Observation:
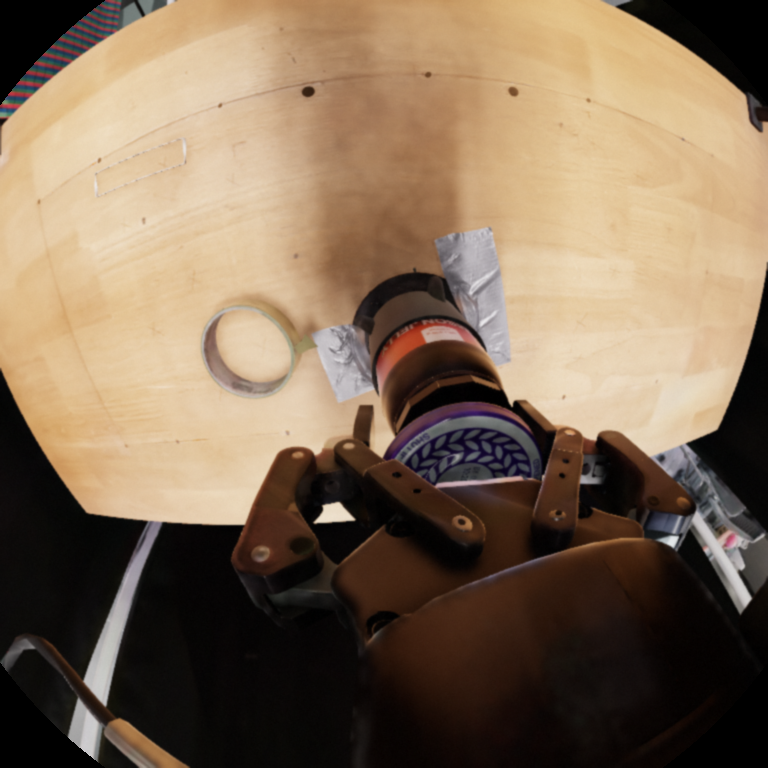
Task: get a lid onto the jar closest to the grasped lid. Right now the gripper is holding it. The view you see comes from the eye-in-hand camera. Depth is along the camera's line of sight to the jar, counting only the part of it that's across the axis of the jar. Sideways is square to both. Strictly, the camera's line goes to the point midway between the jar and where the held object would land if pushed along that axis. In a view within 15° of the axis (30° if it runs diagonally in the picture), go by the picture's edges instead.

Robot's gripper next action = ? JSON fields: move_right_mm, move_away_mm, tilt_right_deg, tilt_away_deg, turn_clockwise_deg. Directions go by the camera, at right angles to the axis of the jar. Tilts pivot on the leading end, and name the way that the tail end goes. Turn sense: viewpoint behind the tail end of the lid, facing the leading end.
{"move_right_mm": 5.4, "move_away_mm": 6.2, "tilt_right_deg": 0, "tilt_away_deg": 11, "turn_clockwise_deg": 0}
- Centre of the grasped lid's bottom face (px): (461, 478)
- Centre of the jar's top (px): (458, 435)
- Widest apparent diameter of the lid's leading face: 164 px
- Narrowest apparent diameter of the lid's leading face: 130 px
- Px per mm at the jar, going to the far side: 1.5
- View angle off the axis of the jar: 42°
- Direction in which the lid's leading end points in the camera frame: [0.00, -0.33, 0.95]
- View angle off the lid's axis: 38°
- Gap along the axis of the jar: 31.8 mm
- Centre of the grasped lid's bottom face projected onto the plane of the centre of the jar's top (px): (444, 431)
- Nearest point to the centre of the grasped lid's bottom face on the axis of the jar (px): (477, 482)
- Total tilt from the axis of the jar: 11°
